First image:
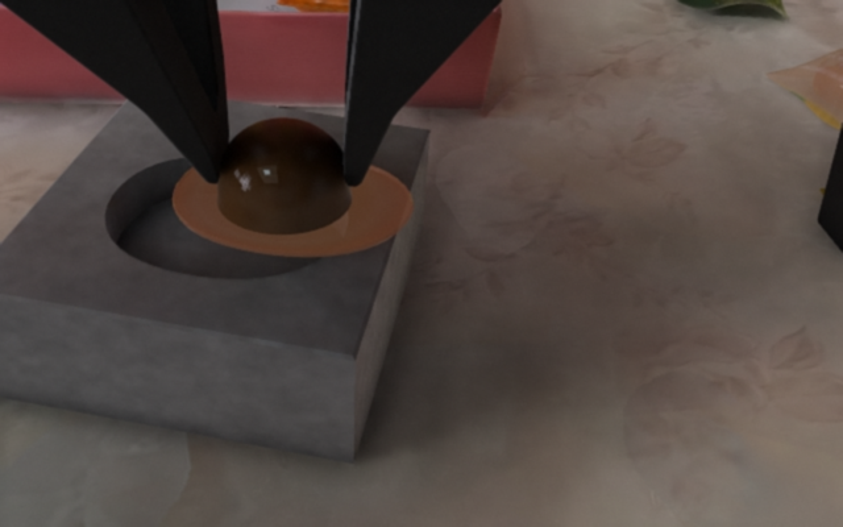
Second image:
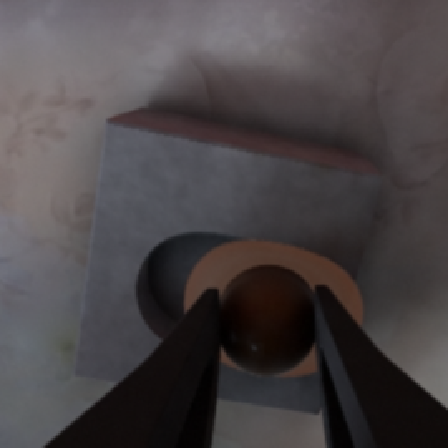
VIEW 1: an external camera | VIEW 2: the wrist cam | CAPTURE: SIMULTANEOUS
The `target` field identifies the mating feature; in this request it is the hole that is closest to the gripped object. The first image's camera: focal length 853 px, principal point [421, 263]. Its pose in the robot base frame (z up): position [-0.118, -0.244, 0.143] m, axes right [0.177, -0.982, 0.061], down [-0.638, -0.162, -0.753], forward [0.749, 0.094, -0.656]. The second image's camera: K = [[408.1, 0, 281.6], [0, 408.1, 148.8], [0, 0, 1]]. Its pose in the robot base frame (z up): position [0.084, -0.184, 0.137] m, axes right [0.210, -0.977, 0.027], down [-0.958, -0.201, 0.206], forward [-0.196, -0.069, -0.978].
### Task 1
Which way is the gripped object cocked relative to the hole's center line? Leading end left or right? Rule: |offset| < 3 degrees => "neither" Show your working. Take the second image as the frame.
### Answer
Leading end at [274, 306]
10 mm back along its center line: [274, 326]
If it were straight, that would be at [274, 329]
The difference has a component of 0.4 px left
At about 3.93 px/mm, that's 0.4 / 3.93 = 0.1 mm
Its back end leans asin(0.1 / 10) = 1° that way, so its leading end points right
=> neither

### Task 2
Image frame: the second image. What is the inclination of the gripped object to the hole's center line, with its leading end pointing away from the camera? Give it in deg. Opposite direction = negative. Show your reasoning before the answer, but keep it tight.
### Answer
Leading end at [274, 306]
10 mm back along its center line: [274, 326]
If it were straight, that would be at [274, 329]
The difference has a component of 2.8 px toward the camera
At about 3.51 px/mm, that's 2.8 / 3.51 = 0.8 mm
Its back end leans asin(0.8 / 10) = 5° that way, so its leading end points away from the camera
=> 5

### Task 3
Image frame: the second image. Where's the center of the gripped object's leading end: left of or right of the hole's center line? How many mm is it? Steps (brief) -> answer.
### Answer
Leading end at [274, 306], hole at [225, 296]
Gap along the axis ≈ 4.2 mm
Pushed straight in, it lands at [274, 297]
Its miss has a component of 48.6 px right
Scale that way ≈ 3.48 px/mm
Offset = 48.6 / 3.48 = 14.0 mm
=> right, 14.0 mm
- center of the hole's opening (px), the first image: [228, 211]
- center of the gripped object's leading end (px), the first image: [294, 198]
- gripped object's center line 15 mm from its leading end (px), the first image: [292, 134]
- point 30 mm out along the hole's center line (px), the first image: [215, 84]
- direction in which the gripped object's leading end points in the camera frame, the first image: [-0.06, 0.80, 0.59]
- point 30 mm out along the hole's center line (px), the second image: [210, 375]
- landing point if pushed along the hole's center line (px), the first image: [295, 214]
